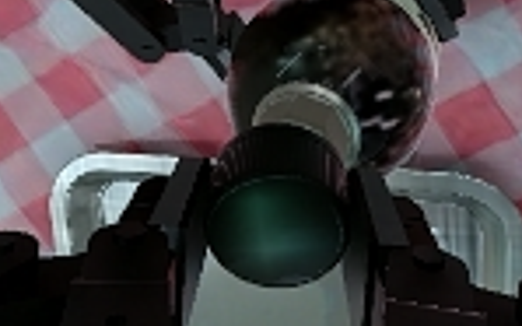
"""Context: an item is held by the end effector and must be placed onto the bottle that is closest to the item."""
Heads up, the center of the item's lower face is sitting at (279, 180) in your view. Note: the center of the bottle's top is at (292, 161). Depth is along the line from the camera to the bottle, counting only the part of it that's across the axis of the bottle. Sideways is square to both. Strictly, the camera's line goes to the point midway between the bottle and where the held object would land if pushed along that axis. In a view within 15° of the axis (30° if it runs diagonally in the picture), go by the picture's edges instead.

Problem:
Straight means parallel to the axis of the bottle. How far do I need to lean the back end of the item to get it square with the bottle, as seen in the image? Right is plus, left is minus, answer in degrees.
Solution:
-14°
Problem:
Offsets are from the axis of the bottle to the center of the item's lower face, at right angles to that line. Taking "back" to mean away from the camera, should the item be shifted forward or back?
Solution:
back
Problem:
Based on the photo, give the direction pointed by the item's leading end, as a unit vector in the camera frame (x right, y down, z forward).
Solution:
[0.06, -0.37, 0.93]
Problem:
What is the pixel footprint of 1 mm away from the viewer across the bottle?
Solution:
3.7
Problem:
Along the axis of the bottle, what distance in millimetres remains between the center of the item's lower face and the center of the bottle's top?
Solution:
16.8 mm
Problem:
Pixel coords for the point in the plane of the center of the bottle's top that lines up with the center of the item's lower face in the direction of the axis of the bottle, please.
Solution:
(295, 148)
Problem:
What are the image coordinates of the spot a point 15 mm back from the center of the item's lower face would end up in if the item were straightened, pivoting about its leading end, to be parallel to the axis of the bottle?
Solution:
(262, 215)
